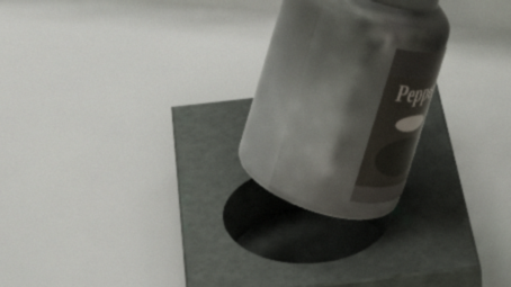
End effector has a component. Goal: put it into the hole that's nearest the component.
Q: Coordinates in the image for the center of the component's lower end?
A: [316, 182]
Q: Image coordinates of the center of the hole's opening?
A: [307, 212]
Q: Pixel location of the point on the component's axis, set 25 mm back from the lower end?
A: [344, 94]
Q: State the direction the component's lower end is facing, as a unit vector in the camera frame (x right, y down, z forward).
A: [-0.30, 0.88, 0.38]
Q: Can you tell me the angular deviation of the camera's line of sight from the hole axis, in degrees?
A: 55 deg
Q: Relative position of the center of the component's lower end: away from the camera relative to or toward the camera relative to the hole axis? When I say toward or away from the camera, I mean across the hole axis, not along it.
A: Away
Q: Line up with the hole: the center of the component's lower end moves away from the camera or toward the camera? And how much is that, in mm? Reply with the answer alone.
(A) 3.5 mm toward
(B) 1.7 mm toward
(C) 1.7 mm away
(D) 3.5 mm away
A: B
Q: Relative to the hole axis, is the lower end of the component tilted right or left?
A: Left
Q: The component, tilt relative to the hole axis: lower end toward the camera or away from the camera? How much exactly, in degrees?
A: Toward, 11 deg
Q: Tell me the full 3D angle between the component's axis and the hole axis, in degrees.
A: 24 deg
